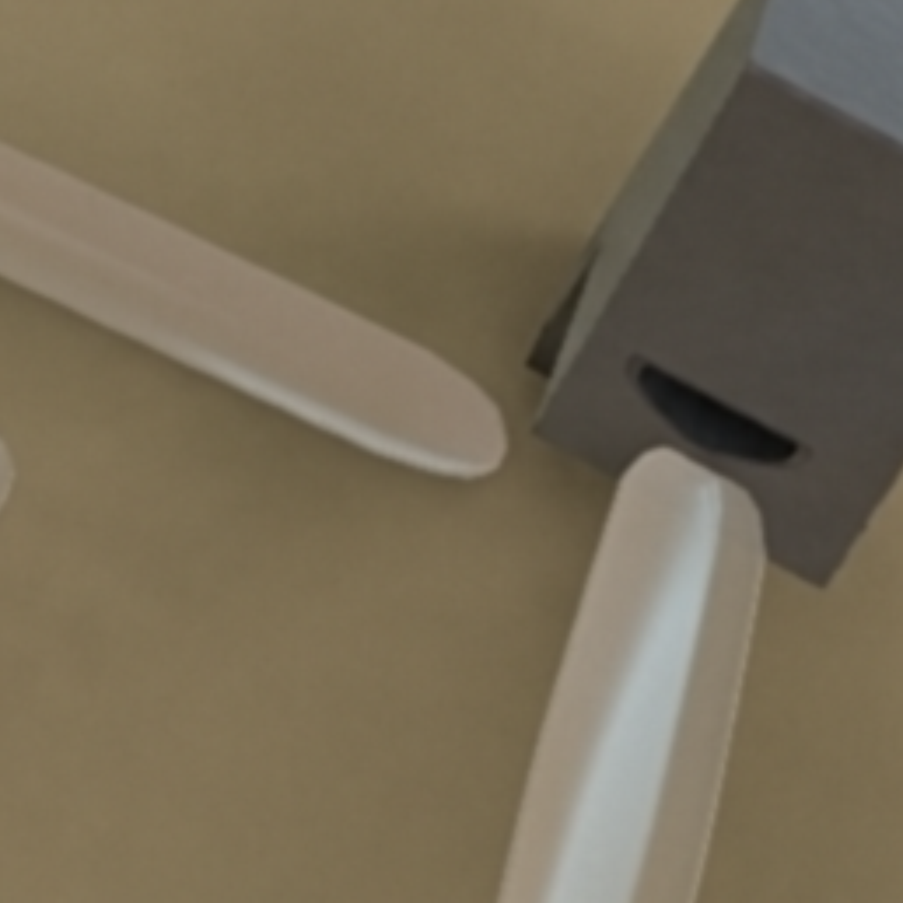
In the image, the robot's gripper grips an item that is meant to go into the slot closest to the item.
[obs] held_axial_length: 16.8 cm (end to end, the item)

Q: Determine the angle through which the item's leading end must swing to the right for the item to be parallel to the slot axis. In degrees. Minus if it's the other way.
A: 1
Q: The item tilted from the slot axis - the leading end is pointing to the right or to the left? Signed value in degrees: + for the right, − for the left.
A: -1
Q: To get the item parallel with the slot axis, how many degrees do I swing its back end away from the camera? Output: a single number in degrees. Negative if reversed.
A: 2
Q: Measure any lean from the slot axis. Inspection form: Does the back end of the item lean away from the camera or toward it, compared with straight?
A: The back end leans 2° toward the camera.
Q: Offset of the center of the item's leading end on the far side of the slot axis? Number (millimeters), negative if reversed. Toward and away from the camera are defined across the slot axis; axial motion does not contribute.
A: 4
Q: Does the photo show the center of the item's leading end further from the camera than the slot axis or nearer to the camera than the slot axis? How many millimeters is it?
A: Further, 4 mm
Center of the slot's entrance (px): x=710, y=423
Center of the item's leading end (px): x=700, y=468
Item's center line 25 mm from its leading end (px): x=662, y=630
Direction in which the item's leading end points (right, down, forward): [0.17, -0.39, 0.91]
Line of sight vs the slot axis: 28 degrees
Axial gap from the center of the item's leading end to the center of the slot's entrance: 1 mm
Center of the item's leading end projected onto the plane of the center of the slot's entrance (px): x=701, y=464
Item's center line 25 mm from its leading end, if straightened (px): x=653, y=640
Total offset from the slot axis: 4 mm
